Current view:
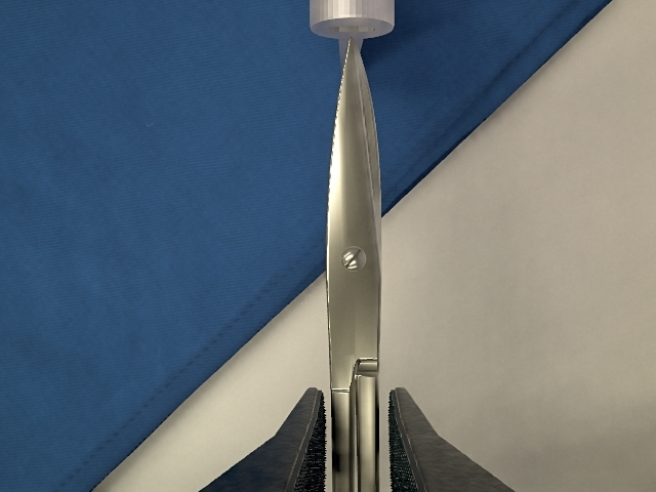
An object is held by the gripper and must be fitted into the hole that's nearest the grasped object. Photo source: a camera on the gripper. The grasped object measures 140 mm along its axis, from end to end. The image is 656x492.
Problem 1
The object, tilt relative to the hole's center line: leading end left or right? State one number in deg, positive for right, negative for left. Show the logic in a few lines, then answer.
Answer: Leading end at (352,37)
50 mm back along its center line: (354,274)
If it were straight, that would be at (353,274)
The difference has a component of 1.3 px right
At about 4.78 px/mm, that's 1.3 / 4.78 = 0.3 mm
Its back end leans asin(0.3 / 50) = 0° that way
=> 0
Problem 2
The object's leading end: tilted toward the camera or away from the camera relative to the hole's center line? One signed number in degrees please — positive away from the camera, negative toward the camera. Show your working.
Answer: If it were straight, the object would be seen about 76° from end-on
It's seen about 70° from end-on
Its back end leans 76 - 70 = 6° toward the camera, so its leading end points away from the camera
=> 6
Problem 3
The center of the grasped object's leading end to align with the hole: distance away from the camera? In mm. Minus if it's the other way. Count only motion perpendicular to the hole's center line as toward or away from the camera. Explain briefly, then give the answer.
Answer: Leading end at (352,37), hole at (352,28)
Gap along the axis ≈ 1.7 mm
Pushed straight in, it lands at (352,28)
Its miss has a component of 0.0 px away from the camera
Scale that way ≈ 1.25 px/mm
Offset = 0.0 / 1.25 = 0.0 mm
=> 0.0
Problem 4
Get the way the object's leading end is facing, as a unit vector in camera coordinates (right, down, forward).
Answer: [-0.01, -1.00, 0.08]
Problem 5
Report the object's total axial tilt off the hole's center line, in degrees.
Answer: 6°
